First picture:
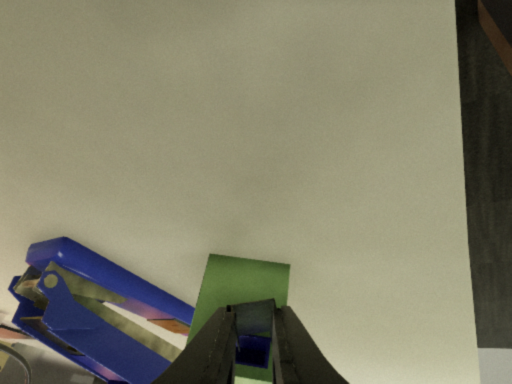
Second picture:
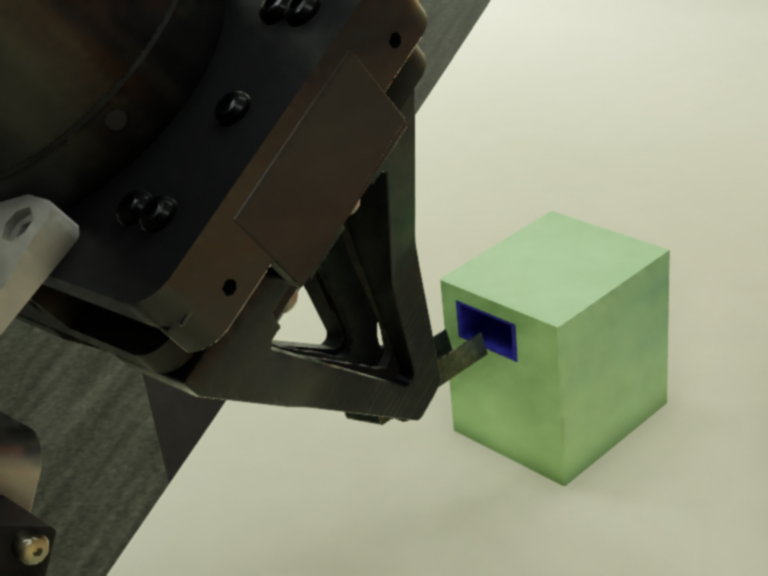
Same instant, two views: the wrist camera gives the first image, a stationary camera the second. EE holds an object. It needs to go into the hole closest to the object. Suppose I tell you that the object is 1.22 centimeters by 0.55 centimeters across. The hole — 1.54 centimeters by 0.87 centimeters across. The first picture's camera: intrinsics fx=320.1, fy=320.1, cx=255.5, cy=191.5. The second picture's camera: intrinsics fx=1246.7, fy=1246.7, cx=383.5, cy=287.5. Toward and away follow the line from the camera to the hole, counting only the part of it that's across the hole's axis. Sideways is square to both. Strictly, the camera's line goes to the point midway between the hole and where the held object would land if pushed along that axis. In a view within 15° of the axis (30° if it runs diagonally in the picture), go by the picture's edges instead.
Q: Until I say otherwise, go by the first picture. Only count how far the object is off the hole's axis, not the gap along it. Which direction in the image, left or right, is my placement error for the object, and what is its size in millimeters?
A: Right, 3.8 mm

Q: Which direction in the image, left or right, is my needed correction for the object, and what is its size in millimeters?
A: Left, 3.8 mm

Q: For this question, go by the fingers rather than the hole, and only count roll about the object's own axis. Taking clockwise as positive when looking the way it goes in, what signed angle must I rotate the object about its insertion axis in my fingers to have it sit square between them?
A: 10°

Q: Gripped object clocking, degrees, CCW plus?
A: +10°

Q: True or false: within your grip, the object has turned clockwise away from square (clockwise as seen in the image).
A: False

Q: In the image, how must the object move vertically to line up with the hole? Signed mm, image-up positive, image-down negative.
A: -2.0 mm

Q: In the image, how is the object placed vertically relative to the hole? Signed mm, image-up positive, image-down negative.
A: +2.0 mm

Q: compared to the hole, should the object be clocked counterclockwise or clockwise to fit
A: clockwise
